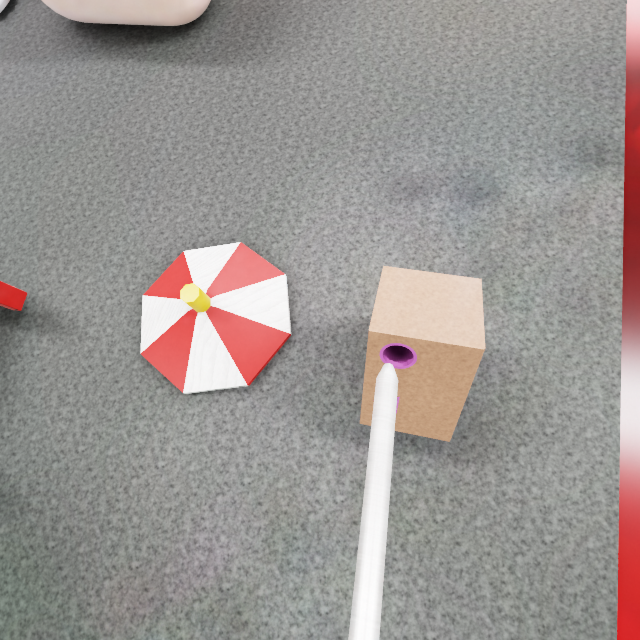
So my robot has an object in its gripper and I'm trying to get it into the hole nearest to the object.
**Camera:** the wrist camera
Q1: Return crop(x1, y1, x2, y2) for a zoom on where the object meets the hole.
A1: crop(300, 280, 460, 440)
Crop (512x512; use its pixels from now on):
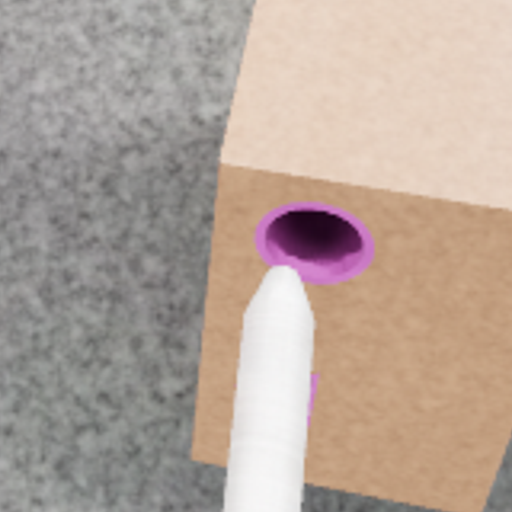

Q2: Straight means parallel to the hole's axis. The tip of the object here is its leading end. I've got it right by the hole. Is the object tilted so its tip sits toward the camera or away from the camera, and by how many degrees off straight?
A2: Tip toward the camera, 11°

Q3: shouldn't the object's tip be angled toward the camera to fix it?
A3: no

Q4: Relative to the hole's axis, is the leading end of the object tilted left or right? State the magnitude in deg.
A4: left, 3°

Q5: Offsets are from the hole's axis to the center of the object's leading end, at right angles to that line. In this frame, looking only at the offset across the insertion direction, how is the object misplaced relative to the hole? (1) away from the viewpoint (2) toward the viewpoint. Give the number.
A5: 2

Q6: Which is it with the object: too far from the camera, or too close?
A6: Too close to the camera, 7.6 mm.

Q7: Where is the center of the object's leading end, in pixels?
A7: (283, 272)

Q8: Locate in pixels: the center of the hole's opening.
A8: (313, 244)

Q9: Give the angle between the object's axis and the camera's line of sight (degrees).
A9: 60°

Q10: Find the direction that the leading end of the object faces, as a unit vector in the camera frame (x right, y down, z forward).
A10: [0.17, -0.80, 0.57]

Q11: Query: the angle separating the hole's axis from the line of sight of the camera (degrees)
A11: 47°

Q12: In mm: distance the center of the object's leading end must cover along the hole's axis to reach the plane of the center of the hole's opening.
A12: 13.0 mm

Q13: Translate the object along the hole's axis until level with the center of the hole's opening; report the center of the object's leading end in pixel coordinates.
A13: (294, 203)
